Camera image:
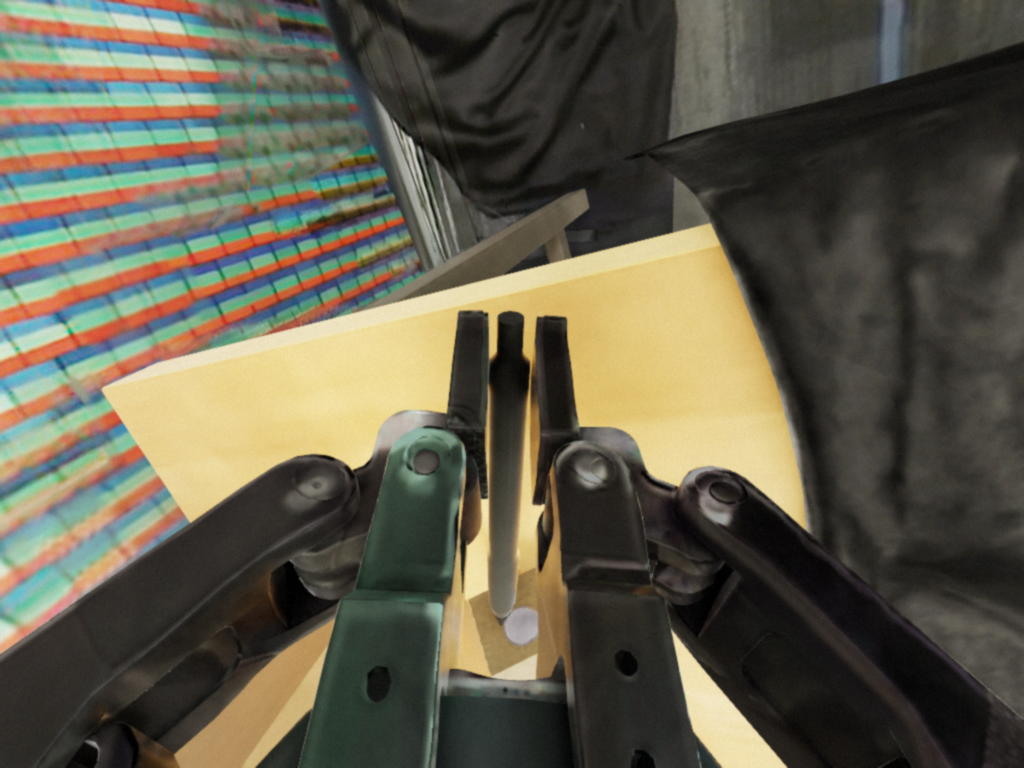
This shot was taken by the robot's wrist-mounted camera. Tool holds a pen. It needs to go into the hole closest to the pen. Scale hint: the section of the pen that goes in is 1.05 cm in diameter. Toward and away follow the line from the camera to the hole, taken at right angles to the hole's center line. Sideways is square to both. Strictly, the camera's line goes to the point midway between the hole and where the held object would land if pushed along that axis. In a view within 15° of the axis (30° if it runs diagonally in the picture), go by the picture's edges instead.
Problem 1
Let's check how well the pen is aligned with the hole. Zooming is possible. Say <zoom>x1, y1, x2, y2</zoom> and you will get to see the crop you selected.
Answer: <zoom>440, 560, 560, 680</zoom>
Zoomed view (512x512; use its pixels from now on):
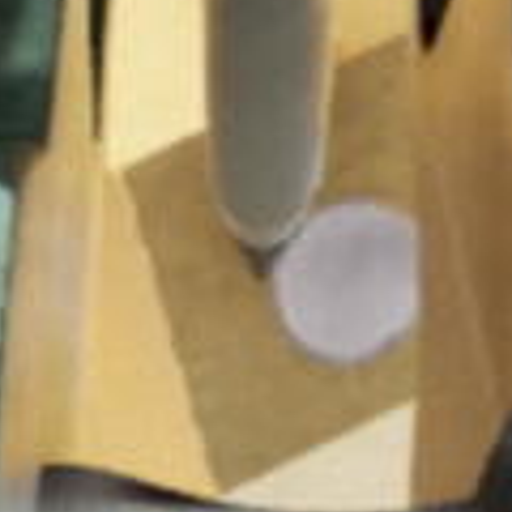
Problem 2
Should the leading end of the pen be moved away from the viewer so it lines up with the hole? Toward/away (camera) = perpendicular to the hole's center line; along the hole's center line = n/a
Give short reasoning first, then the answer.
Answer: Leading end at (262, 269), hole at (350, 278)
Gap along the axis ≈ 3.1 mm
Pushed straight in, it lands at (270, 283)
Its miss has a component of 44.8 px away from the viewer
Scale that way ≈ 10.32 px/mm
Offset = 44.8 / 10.32 = 4.3 mm
Final answer: no
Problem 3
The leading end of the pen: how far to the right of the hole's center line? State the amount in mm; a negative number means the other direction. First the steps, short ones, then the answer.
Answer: Leading end at (262, 269), hole at (350, 278)
Gap along the axis ≈ 3.1 mm
Pushed straight in, it lands at (270, 283)
Its miss has a component of 70.3 px to the left
Scale that way ≈ 11.08 px/mm
Offset = 70.3 / 11.08 = 6.3 mm
Final answer: -6.3
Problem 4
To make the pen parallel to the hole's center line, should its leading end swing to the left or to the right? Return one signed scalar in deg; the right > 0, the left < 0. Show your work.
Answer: Leading end at (262, 269)
30 mm back along its center line: (267, 95)
If it were straight, that would be at (167, 124)
The difference has a component of 100.9 px to the right
At about 12.28 px/mm, that's 100.9 / 12.28 = 8.2 mm
Its tail end leans asin(8.2 / 30) = 16° that way, so its leading end points to the left
Final answer: 16
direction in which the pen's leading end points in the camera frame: [-0.03, 0.78, 0.62]
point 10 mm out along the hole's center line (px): (323, 233)
